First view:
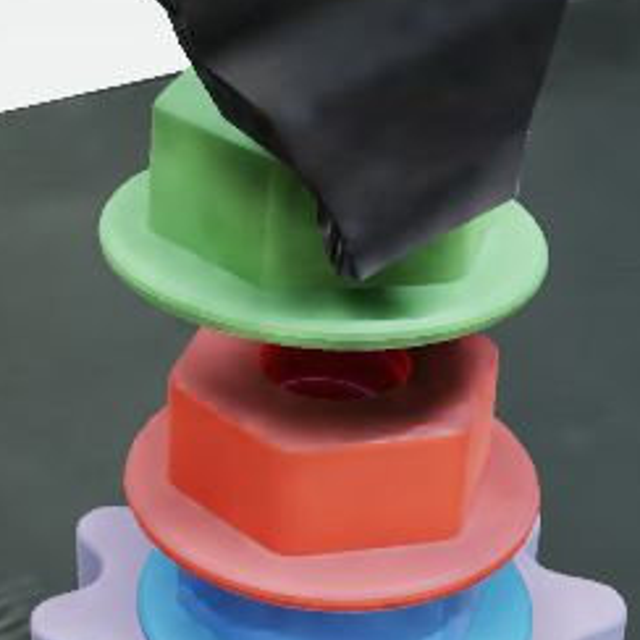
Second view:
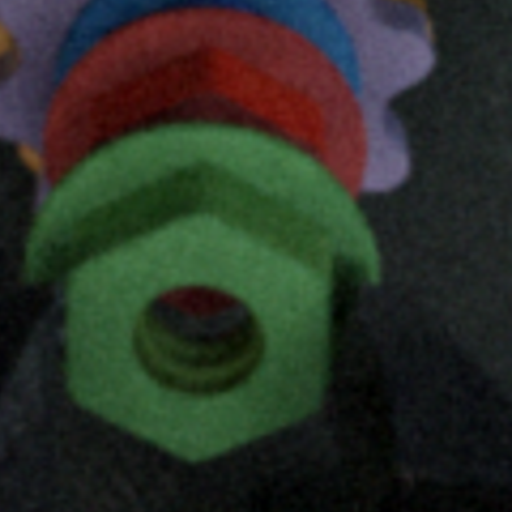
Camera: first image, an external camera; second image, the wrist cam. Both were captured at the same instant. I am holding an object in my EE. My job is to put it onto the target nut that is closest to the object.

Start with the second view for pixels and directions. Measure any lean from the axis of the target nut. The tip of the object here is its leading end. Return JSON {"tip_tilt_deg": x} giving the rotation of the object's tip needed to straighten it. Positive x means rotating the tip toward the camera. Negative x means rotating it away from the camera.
{"tip_tilt_deg": 2}
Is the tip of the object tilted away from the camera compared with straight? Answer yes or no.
yes
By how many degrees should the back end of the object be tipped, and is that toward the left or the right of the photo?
2°, toward the right.
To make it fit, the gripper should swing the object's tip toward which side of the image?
Left
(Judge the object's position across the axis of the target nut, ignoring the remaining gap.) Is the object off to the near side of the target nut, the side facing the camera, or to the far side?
far
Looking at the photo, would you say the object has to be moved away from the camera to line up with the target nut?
No
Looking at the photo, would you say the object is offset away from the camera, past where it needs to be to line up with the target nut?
Yes
